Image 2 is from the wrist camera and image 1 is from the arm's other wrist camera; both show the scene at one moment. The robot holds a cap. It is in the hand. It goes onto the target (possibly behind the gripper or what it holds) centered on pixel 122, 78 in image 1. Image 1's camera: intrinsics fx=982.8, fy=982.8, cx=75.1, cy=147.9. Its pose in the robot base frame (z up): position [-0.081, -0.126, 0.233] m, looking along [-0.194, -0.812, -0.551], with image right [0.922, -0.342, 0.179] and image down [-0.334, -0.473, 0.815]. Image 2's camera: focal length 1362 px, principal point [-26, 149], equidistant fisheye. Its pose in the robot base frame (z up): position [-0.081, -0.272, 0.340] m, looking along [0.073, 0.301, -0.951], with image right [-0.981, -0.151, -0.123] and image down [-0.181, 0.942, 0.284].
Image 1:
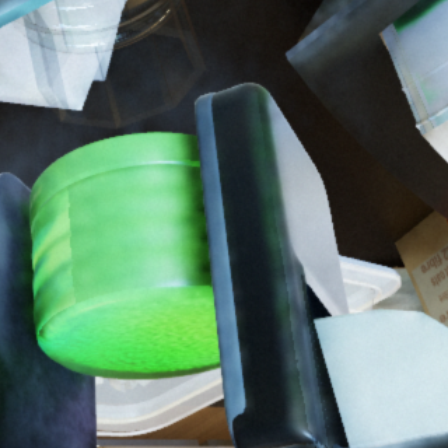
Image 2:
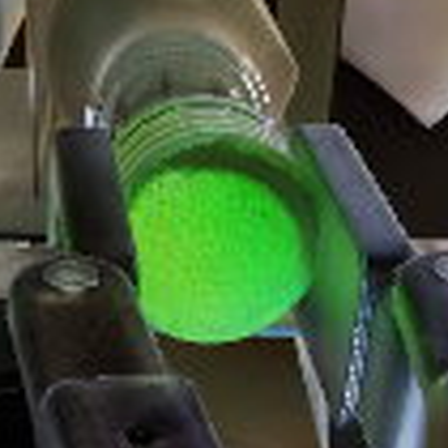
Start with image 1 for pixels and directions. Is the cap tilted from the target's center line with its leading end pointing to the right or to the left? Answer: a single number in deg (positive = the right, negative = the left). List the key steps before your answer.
Leading end at [143, 193]
10 mm back along its center line: [151, 274]
If it were straight, that would be at [164, 272]
The difference has a component of 12.6 px to the left
At about 9.35 px/mm, that's 12.6 / 9.35 = 1.3 mm
Its tail end leans asin(1.3 / 10) = 7° that way, so its leading end points to the right
=> 7

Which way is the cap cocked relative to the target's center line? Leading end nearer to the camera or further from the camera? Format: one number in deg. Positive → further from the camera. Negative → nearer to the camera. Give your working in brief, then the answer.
If it were straight, the cap would be seen about 60° from end-on
It's seen about 61° from end-on
Its tail end leans 61 - 60 = 1° further from the camera, so its leading end points nearer to the camera
=> -1

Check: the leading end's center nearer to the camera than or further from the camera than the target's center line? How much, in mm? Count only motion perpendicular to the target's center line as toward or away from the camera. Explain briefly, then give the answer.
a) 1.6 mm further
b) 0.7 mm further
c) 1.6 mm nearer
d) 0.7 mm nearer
Image 1: leading end at [143, 193], target at [122, 78]
Image 2: leading end at [195, 193], target at [180, 165]
Let g be the gap along the axis, d the offset away from image 1's camera, and s the offset to the right in image 1
s ≈ -1.0 mm
In image 1 it looks 13.1 mm out along the axis: 0.8 g + 0.6 d = 13.1
In image 2 it looks 3.6 mm out along the axis: 0.3 g - 0.87 d - 0.4 s = 3.6
Solving: g = 15.2 mm, d = 1.6 mm
=> a
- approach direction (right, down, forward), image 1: [-0.18, -0.82, 0.55]
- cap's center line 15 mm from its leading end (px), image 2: [215, 239]
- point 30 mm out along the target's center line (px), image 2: [186, 242]
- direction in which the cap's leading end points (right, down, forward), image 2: [-0.01, -0.32, 0.95]
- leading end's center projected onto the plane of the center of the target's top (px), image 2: [191, 157]
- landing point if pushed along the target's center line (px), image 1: [116, 88]

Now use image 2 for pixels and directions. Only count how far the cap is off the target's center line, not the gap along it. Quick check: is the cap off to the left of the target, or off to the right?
It's off to the right.
